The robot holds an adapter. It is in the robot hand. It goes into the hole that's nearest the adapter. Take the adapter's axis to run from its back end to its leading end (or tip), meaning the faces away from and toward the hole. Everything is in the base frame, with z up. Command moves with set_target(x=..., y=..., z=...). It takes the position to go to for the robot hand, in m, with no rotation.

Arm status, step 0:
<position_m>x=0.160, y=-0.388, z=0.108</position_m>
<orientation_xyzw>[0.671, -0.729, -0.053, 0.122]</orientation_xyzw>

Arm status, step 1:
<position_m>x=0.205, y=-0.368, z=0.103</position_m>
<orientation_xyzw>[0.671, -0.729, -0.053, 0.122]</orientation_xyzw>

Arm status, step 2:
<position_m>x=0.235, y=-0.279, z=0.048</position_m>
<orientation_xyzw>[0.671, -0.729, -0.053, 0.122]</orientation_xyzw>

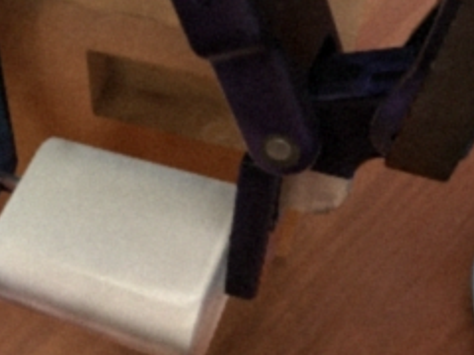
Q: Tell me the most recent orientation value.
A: [0.671, -0.729, -0.053, 0.122]
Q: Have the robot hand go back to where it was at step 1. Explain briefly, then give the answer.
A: Now at x=0.235, y=-0.279, z=0.048
Move by x=-0.030, y=-0.089, z=0.055
x: 0.235 - 0.030 = 0.205
y: -0.279 - 0.089 = -0.368
z: 0.048 + 0.055 = 0.103
Answer: set_target(x=0.205, y=-0.368, z=0.103)
